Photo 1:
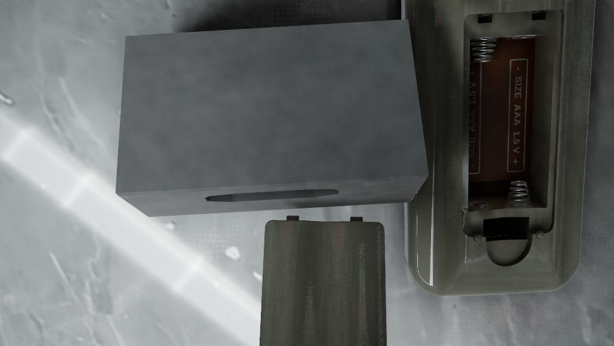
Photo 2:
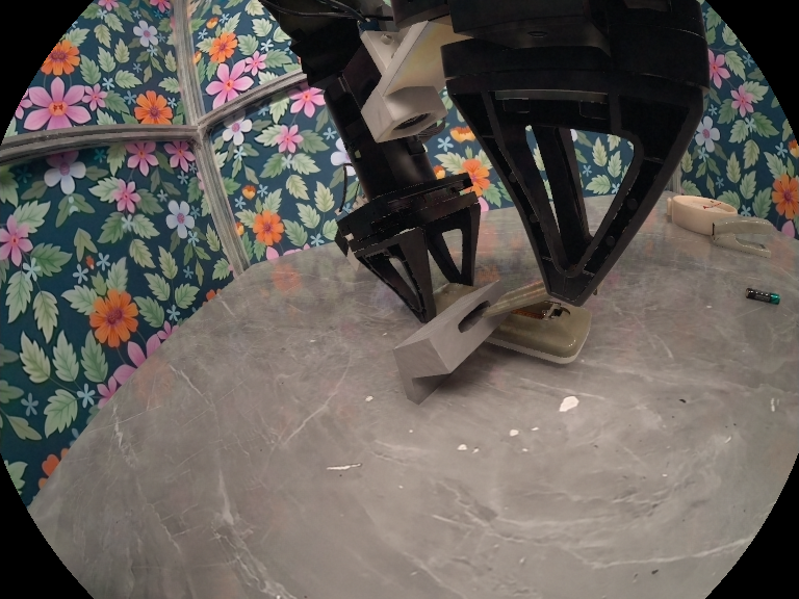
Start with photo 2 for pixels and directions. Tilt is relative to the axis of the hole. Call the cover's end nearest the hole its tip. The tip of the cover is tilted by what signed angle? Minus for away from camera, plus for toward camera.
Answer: -4°

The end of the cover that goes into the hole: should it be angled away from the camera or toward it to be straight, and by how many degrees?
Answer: Toward the camera, 4°

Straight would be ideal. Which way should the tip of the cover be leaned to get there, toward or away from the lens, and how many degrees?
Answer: Toward the lens, 4°

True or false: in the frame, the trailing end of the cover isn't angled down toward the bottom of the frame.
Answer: False

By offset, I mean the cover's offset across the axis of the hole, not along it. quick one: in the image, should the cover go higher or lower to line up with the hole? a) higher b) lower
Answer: b

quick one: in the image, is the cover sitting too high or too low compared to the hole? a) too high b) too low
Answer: a

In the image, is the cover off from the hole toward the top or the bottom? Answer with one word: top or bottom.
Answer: top

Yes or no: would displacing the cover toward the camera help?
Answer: Yes

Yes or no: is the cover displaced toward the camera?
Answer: No
